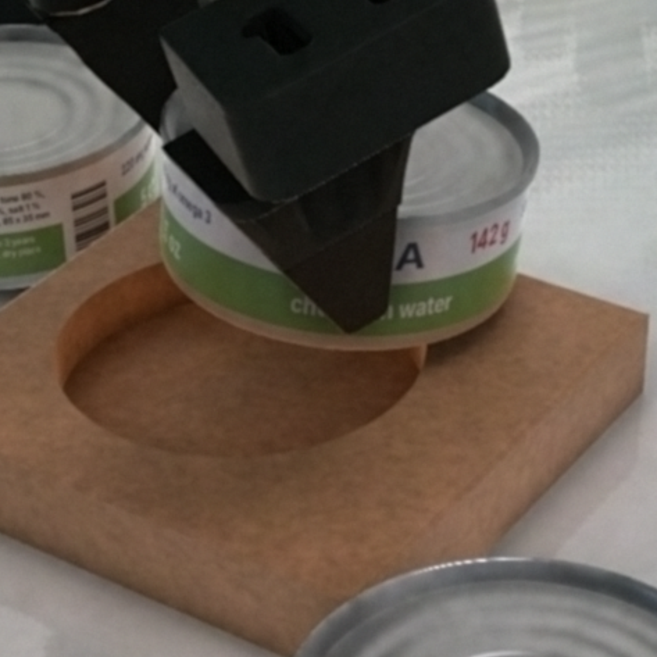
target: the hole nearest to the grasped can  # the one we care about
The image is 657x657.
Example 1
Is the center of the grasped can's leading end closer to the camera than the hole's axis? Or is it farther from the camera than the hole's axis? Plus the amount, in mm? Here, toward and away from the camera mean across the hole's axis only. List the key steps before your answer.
Bottom at (336, 266), hole at (239, 346)
Gap along the axis ≈ 6.8 mm
Pushed straight in, it lands at (337, 291)
Its miss has a component of 51.8 px farther from the camera
Scale that way ≈ 2.35 px/mm
Offset = 51.8 / 2.35 = 22.0 mm
=> farther, 22.0 mm

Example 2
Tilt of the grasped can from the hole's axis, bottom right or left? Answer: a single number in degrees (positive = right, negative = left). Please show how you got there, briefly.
Bottom at (336, 266)
10 mm back along its center line: (340, 228)
If it were straight, that would be at (335, 229)
The difference has a component of 4.7 px right
At about 4.33 px/mm, that's 4.7 / 4.33 = 1.1 mm
Its top leans asin(1.1 / 10) = 6° that way, so its bottom points left
=> -6

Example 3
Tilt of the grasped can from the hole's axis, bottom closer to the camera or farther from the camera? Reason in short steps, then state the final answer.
If it were straight, the grasped can would be seen about 58° from end-on
It's seen about 62° from end-on
Its top leans 62 - 58 = 4° farther from the camera, so its bottom points closer to the camera
=> closer
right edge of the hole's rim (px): (425, 339)
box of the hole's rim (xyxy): [54, 249, 426, 457]
